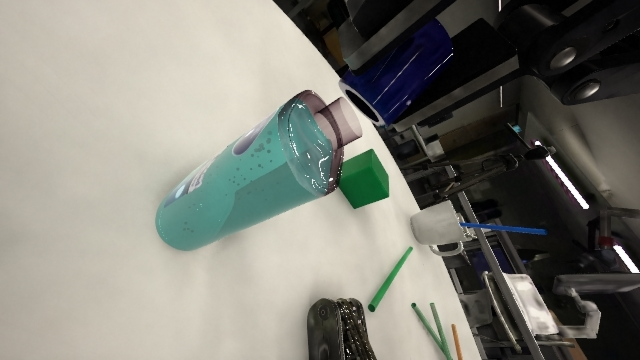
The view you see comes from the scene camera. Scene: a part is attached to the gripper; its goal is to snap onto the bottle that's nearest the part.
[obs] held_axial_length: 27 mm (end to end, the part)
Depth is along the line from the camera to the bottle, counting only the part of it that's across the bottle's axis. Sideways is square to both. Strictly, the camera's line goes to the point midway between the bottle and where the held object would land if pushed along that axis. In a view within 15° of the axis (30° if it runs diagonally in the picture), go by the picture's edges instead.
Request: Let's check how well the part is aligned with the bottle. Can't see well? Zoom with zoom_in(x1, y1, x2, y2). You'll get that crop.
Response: zoom_in(270, 0, 510, 240)
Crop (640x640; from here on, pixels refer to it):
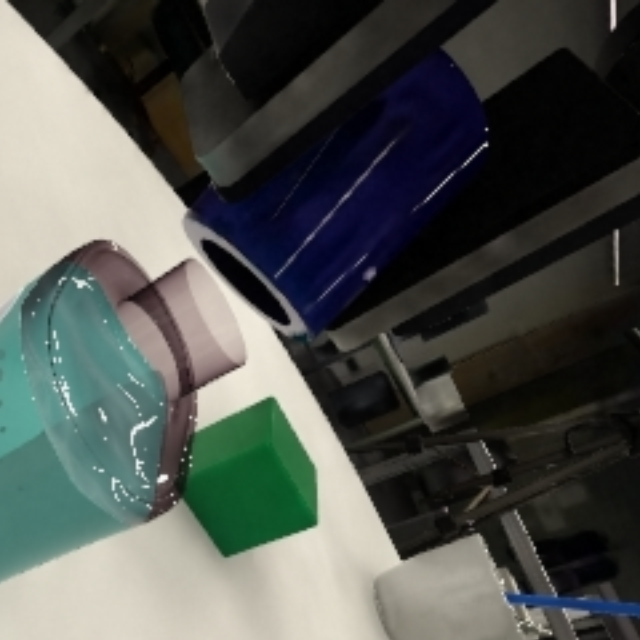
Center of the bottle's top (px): (150, 350)
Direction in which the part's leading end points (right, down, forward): [-0.67, 0.72, 0.17]
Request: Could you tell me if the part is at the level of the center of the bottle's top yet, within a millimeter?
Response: No
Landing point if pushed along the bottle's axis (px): (148, 340)
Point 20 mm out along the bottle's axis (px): (287, 272)
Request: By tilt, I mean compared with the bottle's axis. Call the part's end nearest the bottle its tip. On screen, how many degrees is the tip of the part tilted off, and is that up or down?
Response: 18°, down
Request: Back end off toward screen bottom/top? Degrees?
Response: Toward screen top, 18°
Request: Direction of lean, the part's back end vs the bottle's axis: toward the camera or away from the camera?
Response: Away
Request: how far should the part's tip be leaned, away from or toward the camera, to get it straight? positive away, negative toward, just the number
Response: +22°
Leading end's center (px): (245, 283)
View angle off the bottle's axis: 69°
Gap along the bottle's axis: 14.8 mm
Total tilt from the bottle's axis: 28°
